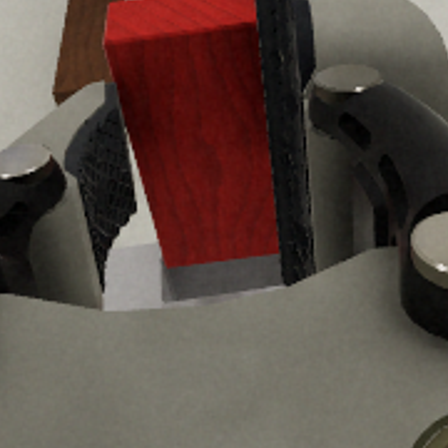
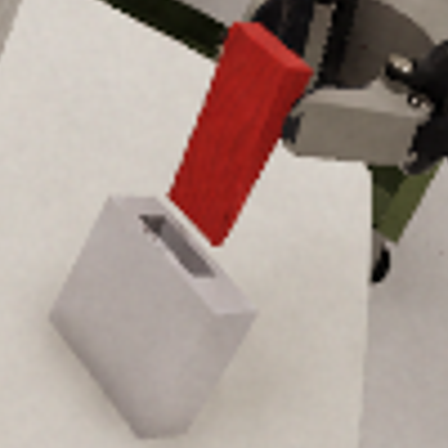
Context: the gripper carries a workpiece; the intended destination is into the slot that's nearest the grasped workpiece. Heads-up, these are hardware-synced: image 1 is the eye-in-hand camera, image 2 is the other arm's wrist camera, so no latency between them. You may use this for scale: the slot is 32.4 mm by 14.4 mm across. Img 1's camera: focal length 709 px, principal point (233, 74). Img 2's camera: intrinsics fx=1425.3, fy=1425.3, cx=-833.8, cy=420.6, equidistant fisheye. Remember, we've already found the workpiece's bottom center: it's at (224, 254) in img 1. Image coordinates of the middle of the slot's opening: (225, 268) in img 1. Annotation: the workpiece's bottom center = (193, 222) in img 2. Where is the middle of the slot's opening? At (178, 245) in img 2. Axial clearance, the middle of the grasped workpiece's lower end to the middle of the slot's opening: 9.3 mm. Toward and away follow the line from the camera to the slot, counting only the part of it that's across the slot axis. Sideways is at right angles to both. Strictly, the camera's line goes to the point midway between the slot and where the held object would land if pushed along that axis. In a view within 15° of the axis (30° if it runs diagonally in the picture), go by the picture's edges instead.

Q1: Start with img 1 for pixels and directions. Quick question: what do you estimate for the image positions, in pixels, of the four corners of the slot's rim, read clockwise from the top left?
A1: (160, 255), (285, 236), (294, 283), (161, 303)
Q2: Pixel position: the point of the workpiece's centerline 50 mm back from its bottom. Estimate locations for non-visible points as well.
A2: (194, 89)
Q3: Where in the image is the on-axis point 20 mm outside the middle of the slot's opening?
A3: (214, 216)
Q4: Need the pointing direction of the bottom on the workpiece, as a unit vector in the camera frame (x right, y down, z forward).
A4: [0.11, 0.80, 0.60]
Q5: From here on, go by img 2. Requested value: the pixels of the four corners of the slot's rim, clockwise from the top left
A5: (137, 215), (164, 216), (218, 276), (192, 276)
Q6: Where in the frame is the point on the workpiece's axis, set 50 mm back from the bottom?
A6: (252, 93)
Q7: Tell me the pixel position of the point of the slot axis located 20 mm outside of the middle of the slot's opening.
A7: (203, 196)
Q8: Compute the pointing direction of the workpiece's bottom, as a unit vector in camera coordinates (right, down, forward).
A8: [-0.02, 0.73, 0.69]
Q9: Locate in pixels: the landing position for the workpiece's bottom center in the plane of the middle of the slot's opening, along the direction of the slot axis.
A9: (182, 244)
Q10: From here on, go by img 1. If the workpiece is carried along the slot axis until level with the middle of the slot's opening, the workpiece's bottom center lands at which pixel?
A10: (228, 277)
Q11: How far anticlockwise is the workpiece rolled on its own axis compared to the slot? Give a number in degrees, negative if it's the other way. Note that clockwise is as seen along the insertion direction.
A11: -1
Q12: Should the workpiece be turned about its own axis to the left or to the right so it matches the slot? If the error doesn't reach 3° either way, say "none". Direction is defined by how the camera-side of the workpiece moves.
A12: none
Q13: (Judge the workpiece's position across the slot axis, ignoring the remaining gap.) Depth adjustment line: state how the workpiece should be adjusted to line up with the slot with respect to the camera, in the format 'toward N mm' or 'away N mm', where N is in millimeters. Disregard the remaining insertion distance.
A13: away 2.7 mm
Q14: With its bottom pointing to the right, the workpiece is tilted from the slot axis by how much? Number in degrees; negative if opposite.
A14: -1
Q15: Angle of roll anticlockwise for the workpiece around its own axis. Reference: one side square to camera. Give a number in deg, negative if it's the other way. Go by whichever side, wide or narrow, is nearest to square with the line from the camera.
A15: -4
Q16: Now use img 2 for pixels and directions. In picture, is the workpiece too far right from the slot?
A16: Yes
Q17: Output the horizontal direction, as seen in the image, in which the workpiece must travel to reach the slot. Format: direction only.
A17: left
